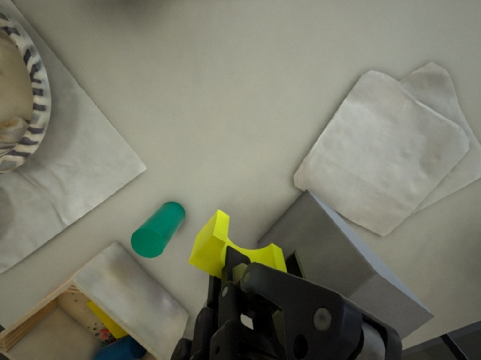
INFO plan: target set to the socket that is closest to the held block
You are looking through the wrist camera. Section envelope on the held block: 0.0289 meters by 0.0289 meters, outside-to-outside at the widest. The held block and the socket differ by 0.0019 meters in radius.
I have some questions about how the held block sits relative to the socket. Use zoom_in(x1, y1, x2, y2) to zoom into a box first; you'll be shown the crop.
zoom_in(150, 180, 330, 360)
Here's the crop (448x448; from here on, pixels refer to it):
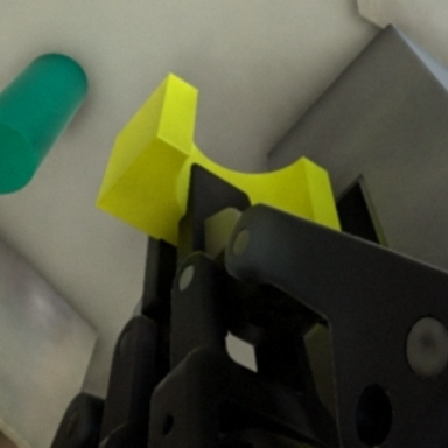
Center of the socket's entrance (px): (332, 253)
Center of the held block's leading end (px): (302, 233)
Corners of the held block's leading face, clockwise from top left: (269, 223), (326, 170), (344, 246), (276, 304)
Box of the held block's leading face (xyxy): [269, 170, 344, 304]
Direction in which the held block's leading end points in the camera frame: [0.80, 0.55, 0.23]
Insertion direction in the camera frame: [0.79, 0.59, 0.13]
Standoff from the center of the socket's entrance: 7 mm
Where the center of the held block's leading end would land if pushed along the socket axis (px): (319, 245)

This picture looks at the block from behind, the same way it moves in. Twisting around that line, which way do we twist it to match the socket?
Counterclockwise.

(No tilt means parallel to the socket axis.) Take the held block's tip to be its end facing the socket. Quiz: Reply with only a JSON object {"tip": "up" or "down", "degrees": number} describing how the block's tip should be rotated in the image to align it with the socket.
{"tip": "down", "degrees": 4}

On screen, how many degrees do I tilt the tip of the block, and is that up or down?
4°, down

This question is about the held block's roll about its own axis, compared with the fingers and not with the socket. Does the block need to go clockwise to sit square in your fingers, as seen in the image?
No

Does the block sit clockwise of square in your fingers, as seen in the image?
Yes

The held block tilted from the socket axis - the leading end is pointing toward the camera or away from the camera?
Away

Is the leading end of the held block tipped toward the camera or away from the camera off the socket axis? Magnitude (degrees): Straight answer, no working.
Away, 5 degrees

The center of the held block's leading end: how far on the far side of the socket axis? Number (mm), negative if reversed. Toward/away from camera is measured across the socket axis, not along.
8

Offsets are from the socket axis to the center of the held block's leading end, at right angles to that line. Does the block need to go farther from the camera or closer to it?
Closer to the camera, by 8 mm.
